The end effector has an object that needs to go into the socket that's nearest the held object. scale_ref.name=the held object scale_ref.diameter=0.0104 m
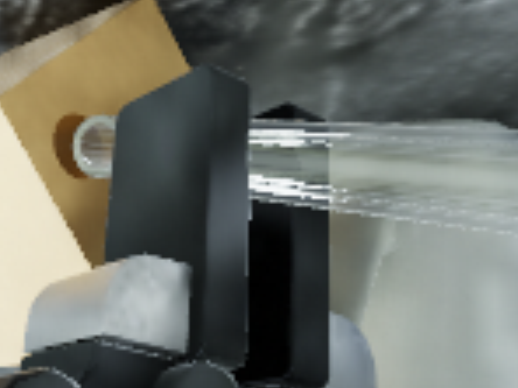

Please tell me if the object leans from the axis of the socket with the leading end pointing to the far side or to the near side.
Far side
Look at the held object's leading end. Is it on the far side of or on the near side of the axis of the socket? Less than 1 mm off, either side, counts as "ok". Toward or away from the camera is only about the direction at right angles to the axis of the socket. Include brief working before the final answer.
Leading end at (98, 146), socket at (78, 146)
Gap along the axis ≈ 2.0 mm
Pushed straight in, it lands at (90, 148)
Its miss has a component of 10.4 px to the far side
Scale that way ≈ 4.23 px/mm
Offset = 10.4 / 4.23 = 2.5 mm
Answer: Far side
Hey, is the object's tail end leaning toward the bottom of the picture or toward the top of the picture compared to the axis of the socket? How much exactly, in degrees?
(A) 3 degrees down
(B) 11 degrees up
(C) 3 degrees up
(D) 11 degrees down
D
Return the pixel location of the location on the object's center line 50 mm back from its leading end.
(305, 163)
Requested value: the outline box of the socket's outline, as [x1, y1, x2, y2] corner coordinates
[53, 113, 103, 179]
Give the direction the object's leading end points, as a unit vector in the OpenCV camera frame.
[-0.56, 0.04, 0.82]
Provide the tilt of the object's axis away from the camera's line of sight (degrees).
31 degrees
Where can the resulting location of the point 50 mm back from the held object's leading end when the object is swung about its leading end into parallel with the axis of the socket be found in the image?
(356, 66)
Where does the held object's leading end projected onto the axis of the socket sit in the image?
(87, 143)
